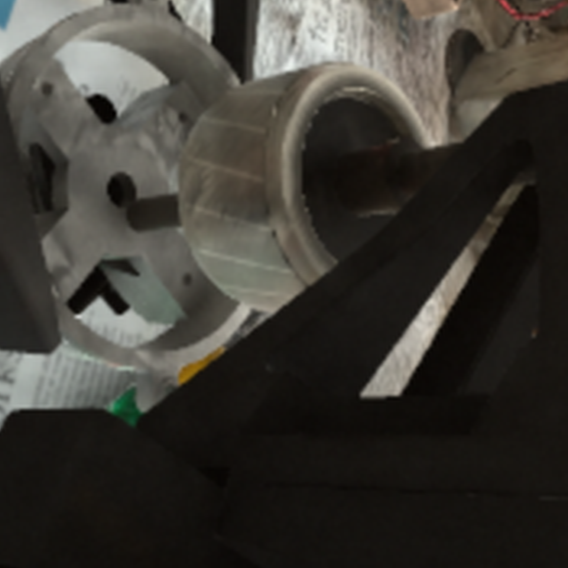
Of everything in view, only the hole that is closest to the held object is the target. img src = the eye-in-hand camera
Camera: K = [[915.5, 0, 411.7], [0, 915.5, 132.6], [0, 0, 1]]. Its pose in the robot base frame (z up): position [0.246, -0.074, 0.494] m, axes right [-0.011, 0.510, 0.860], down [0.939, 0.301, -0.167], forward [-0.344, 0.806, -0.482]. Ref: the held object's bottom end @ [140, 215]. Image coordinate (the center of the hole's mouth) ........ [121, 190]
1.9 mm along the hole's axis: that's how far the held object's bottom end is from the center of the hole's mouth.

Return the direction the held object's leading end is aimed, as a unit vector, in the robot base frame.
[-0.06, 0.13, -0.99]
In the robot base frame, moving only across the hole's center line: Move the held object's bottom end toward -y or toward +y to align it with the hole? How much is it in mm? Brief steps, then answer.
Move toward the bottom of the picture ≈ -6.3 mm, along [0.93, 0.37, 0.00]
Move further from the camera ≈ -2.4 mm, along [-0.37, 0.93, 0.00]
y: -6.3 × 0.37 + -2.4 × 0.93 = -4.6 mm
Answer: -y, 4.6 mm
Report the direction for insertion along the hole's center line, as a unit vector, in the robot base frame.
[0.00, 0.00, -1.00]
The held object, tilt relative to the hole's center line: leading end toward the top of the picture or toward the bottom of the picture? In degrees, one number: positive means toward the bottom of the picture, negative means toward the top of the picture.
-1
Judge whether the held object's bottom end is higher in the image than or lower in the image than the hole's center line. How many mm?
lower, 6.3 mm
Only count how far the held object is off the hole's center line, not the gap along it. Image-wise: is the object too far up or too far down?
Too far down
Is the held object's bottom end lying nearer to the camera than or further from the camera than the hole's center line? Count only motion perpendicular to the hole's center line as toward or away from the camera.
further
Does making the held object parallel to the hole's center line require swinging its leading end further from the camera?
no
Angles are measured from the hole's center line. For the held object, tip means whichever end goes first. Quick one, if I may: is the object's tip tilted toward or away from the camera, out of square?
Away
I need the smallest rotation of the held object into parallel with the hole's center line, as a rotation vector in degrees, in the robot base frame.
[-7, -4, 0]
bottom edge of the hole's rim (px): [125, 208]
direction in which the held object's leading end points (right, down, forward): [-0.78, 0.15, 0.60]
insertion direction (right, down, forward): [-0.86, 0.17, 0.48]
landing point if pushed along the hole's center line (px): [134, 216]
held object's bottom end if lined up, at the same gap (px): [128, 189]
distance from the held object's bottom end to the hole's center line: 6.8 mm
